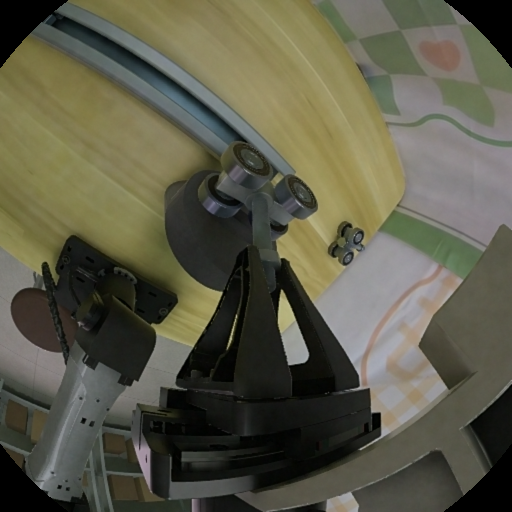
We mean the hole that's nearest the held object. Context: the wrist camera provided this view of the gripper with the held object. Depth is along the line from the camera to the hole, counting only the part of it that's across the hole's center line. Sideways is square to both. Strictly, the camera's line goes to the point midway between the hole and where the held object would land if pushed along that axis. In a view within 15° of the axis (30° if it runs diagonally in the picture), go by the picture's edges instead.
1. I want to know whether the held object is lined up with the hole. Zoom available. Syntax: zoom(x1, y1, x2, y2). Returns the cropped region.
zoom(40, 110, 290, 360)
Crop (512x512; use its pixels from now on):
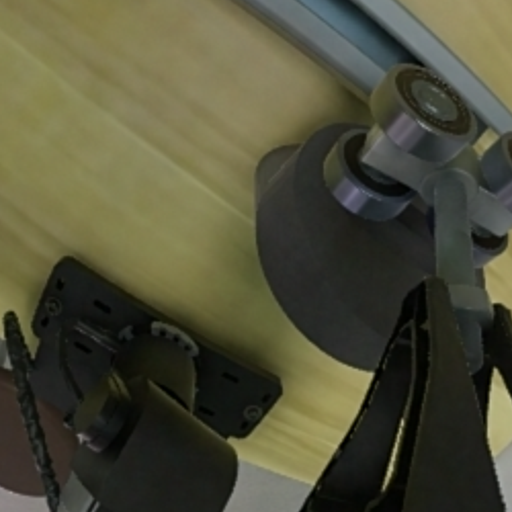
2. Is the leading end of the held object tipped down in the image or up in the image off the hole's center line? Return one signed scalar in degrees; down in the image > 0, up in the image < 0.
8
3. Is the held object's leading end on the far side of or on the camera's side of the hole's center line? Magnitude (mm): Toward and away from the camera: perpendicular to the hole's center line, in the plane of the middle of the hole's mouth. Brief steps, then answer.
Leading end at (414,208), hole at (405,227)
Gap along the axis ≈ 27.1 mm
Pushed straight in, it lands at (370,239)
Its miss has a component of 35.6 px towards the camera
Scale that way ≈ 1.29 px/mm
Offset = 35.6 / 1.29 = 27.6 mm
So: 27.6 mm to the camera's side
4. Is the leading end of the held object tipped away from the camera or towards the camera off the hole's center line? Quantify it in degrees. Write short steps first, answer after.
If it were straight, the held object would be seen about 58° from end-on
It's seen about 51° from end-on
Its back end leans 58 - 51 = 7° towards the camera, so its leading end points away from the camera
So: 7° away
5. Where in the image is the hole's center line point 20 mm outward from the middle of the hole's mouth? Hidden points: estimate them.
(435,207)
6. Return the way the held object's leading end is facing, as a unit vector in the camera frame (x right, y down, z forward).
[-0.59, 0.42, 0.69]
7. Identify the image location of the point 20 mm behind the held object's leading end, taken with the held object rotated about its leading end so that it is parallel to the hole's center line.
(451,183)
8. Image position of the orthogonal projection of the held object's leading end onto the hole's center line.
(447,200)
